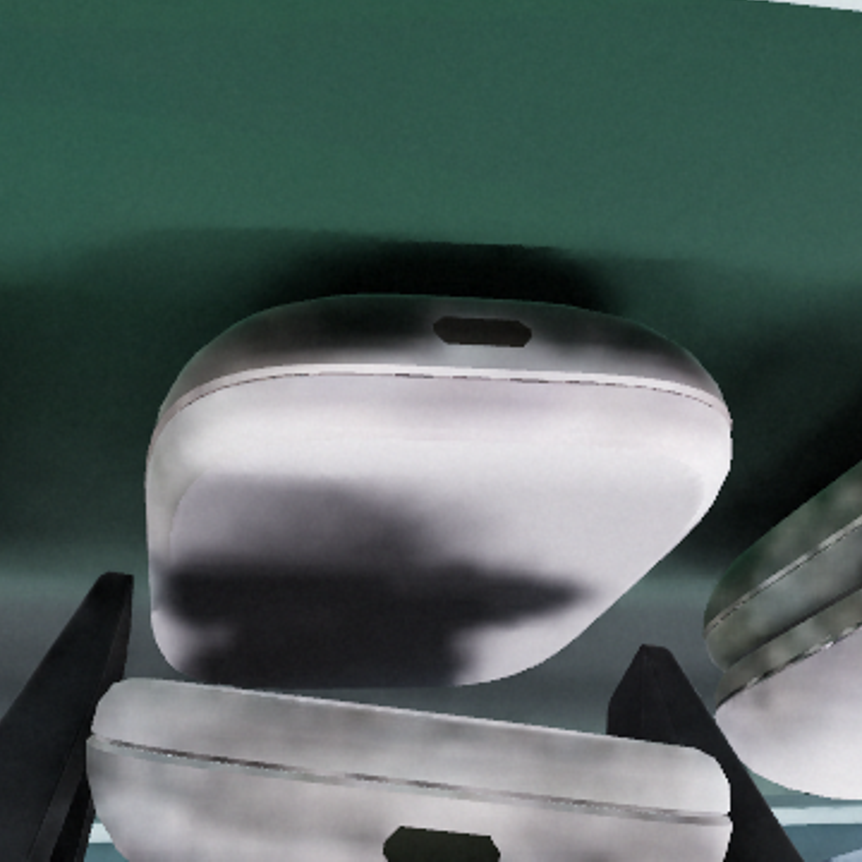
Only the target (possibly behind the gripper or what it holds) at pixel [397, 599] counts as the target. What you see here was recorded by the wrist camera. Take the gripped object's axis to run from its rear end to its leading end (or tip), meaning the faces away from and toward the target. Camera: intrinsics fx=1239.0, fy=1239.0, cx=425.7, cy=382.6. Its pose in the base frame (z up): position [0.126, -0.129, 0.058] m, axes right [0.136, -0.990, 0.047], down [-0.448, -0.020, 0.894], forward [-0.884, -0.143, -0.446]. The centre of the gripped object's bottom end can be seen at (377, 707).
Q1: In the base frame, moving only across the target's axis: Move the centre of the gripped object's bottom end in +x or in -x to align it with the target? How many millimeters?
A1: +x, 0.4 mm

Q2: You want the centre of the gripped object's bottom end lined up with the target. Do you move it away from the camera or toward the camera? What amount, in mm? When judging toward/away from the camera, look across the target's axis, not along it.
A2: toward, 0.1 mm
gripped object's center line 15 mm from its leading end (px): (359, 849)

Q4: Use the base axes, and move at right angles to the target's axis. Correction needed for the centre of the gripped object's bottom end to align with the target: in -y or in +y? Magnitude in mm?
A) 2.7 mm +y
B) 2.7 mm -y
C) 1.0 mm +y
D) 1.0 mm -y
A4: B

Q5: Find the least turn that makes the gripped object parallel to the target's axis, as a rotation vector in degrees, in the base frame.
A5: [8, 13, 0]
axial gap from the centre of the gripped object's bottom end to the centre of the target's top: 12.3 mm

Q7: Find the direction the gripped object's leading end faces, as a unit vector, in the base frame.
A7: [0.22, -0.13, -0.97]

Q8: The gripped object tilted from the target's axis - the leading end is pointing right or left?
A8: right

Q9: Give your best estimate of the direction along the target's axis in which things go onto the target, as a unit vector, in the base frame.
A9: [0.00, 0.00, -1.00]
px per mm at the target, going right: 8.6
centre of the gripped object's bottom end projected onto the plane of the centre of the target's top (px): (374, 600)

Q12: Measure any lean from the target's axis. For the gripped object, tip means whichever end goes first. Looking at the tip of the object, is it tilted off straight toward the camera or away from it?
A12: Toward

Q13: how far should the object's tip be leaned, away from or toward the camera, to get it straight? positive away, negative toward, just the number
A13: +12°
